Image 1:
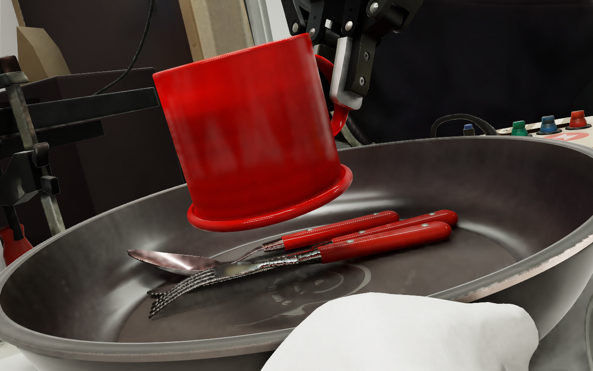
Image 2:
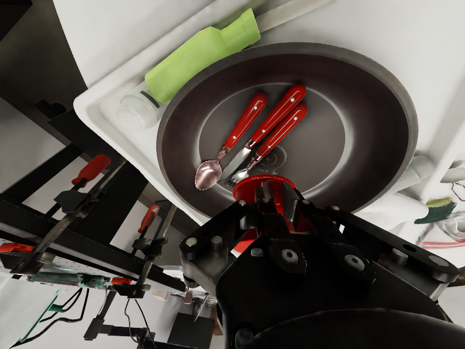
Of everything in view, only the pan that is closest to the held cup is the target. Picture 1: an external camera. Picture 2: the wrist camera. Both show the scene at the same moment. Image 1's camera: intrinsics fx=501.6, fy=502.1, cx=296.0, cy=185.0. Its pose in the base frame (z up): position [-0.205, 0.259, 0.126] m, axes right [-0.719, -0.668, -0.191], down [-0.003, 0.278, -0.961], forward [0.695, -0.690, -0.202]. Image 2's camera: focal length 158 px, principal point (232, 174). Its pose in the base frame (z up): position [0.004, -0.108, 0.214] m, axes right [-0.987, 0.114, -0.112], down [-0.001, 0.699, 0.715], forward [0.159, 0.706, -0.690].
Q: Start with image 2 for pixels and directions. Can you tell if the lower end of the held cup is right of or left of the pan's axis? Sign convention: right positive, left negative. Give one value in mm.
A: -5.0
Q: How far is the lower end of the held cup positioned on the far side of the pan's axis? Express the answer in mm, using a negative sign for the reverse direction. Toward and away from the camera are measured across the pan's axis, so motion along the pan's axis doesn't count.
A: +13.3
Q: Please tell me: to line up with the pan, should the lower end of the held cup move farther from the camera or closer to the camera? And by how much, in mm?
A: 13.3 mm closer
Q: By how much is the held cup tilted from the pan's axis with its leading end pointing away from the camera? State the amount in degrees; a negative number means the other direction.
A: -6
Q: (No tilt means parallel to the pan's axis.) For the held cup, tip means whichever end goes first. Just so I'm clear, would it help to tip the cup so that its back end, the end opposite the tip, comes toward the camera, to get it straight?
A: Yes
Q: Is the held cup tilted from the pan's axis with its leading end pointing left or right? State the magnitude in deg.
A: 1° left
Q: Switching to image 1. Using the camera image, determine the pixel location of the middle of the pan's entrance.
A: (295, 200)
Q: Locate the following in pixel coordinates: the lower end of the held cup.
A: (271, 197)
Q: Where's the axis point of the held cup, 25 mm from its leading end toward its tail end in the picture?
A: (259, 154)
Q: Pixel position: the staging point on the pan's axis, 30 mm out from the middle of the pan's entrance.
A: (285, 147)
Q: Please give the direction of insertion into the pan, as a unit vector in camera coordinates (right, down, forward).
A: [0.19, 0.96, 0.20]
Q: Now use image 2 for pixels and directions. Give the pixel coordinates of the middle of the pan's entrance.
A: (267, 183)
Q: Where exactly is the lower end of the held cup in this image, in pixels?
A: (263, 192)
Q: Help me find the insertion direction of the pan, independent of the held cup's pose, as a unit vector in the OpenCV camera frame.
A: [0.11, -0.72, 0.69]
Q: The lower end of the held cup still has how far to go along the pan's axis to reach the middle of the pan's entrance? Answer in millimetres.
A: 5.4 mm
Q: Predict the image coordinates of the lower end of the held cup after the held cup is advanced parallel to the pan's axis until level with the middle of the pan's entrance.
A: (263, 189)
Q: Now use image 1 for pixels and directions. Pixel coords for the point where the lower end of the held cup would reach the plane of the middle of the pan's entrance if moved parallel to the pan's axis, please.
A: (273, 207)
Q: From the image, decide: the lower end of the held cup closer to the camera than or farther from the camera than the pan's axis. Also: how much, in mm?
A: 6.2 mm closer
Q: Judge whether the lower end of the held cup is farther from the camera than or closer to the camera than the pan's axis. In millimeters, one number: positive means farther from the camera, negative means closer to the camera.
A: -6.2
